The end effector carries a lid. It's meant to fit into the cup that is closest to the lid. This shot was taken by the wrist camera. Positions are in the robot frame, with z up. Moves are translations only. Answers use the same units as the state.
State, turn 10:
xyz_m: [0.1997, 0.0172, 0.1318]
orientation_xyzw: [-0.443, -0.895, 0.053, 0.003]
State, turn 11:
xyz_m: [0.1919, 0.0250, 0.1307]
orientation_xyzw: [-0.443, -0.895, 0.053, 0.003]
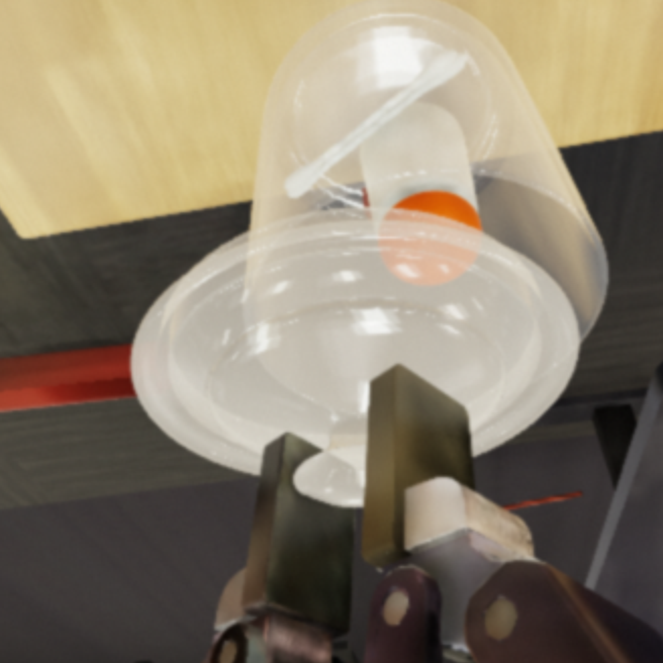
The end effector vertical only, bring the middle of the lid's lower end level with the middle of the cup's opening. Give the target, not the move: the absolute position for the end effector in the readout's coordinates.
[0.1919, 0.0250, 0.1149]
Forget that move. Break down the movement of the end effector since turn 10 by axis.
[-0.0078, 0.0078, -0.0011]
